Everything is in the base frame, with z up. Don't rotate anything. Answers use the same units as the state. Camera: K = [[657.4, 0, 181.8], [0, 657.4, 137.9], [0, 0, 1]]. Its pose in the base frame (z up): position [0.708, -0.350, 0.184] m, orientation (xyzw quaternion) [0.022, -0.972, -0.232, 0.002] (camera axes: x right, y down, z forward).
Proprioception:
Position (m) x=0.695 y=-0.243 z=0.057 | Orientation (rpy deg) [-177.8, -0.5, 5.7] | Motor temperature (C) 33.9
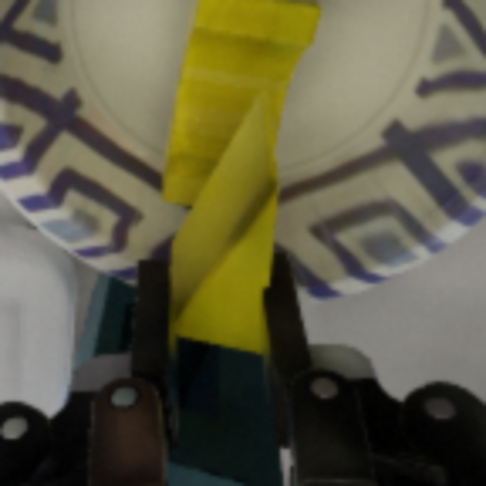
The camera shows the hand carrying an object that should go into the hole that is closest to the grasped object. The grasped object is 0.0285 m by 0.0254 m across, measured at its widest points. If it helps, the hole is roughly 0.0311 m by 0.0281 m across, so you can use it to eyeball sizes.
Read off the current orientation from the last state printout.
[-177.8, -0.5, 5.7]
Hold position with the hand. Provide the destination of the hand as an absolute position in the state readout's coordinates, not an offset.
x=0.695 y=-0.243 z=0.057
